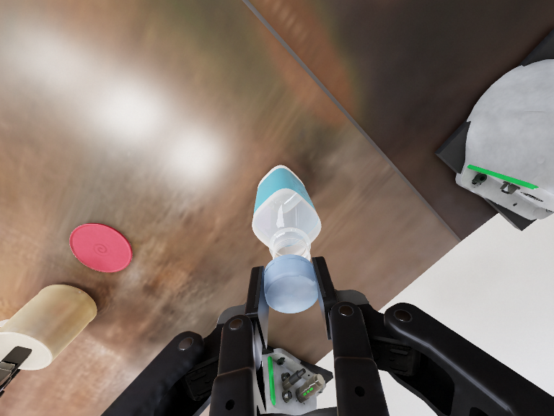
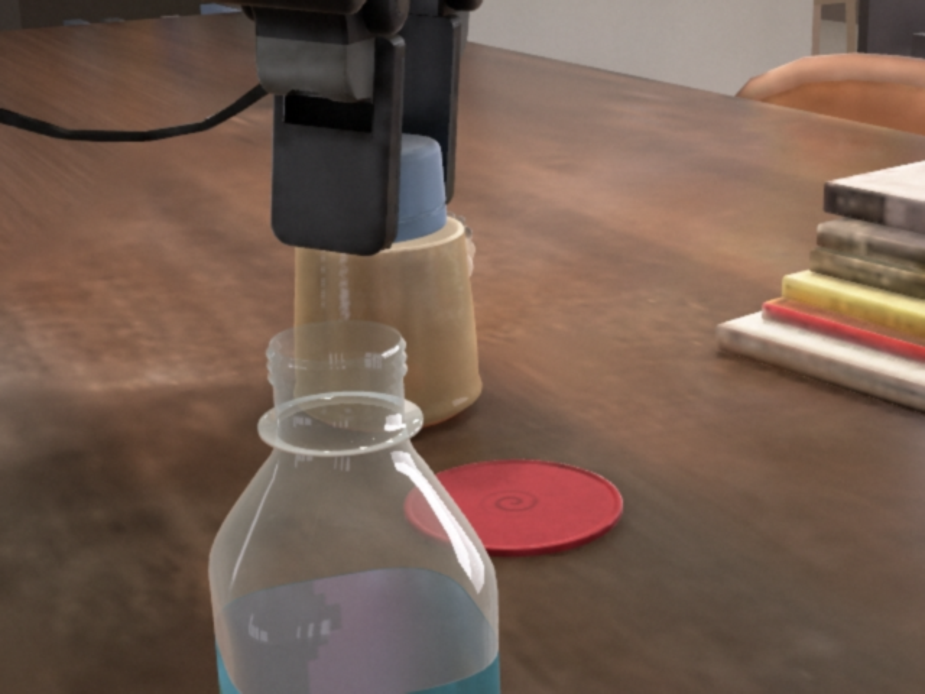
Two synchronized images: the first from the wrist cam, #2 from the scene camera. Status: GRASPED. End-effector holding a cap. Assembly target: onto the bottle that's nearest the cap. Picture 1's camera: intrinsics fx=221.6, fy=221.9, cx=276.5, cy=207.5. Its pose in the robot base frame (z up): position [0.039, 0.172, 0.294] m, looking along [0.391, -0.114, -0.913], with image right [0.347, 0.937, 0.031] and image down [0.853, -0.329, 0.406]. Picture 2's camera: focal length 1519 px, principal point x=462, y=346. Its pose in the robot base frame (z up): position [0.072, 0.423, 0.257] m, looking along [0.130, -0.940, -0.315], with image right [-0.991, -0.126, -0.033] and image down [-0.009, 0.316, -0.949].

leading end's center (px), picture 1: x=289, y=274
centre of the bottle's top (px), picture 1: x=291, y=259
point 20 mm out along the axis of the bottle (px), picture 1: x=294, y=279
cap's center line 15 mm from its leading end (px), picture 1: x=291, y=294
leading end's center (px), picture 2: x=365, y=229
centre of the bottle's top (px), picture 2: x=335, y=342
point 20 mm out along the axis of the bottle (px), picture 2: x=329, y=241
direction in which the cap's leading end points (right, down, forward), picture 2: [0.07, 0.95, 0.29]
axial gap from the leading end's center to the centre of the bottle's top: 22 mm
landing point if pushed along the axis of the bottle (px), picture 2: x=371, y=340
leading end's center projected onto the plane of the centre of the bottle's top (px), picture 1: x=286, y=252
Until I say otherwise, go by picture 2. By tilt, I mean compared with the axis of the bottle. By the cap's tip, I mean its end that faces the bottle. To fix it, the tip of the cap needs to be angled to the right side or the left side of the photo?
It needs to be angled to the left side.
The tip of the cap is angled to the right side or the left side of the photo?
It is angled to the right side.
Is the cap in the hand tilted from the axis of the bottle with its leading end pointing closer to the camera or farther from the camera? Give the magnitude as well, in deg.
closer, 1°
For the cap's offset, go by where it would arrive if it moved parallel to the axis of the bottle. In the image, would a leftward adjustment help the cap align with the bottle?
Yes
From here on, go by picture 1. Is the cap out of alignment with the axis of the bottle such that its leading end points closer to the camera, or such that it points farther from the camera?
closer
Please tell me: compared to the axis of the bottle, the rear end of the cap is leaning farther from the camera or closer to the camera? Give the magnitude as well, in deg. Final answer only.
farther, 2°
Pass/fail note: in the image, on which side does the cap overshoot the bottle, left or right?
Left
